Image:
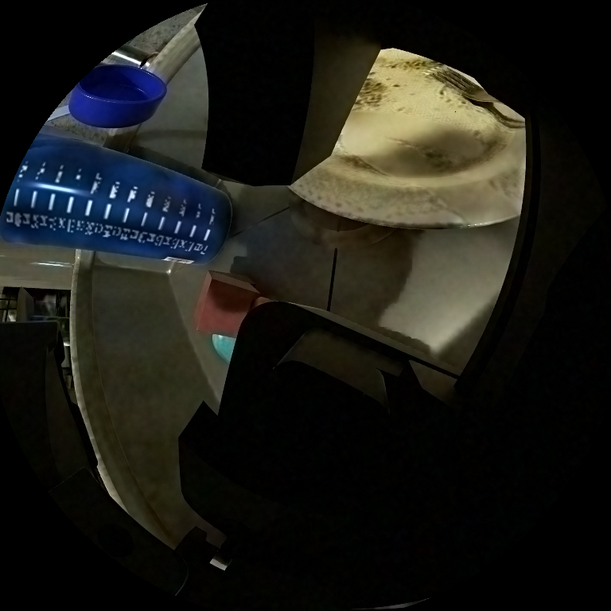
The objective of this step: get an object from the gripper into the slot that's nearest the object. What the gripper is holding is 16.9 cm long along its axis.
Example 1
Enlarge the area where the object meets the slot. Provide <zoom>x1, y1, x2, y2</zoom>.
<zoom>230, 260, 330, 360</zoom>
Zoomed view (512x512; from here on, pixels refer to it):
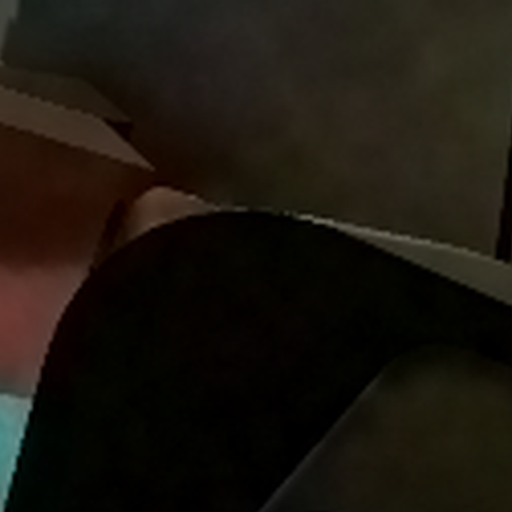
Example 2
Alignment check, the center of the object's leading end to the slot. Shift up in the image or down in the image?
down
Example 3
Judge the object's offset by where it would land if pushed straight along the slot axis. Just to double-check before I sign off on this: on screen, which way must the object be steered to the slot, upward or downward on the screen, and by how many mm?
Downward, 6.0 mm
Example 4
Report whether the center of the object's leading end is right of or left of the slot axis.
right
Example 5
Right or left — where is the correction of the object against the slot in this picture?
Left
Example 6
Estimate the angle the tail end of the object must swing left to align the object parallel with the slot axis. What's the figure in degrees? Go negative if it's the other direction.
7
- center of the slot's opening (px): (104, 247)
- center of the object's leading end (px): (133, 209)
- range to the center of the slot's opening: 17.3 cm
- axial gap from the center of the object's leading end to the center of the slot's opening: 2.0 mm
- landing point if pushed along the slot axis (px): (129, 205)
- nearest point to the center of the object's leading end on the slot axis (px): (108, 252)
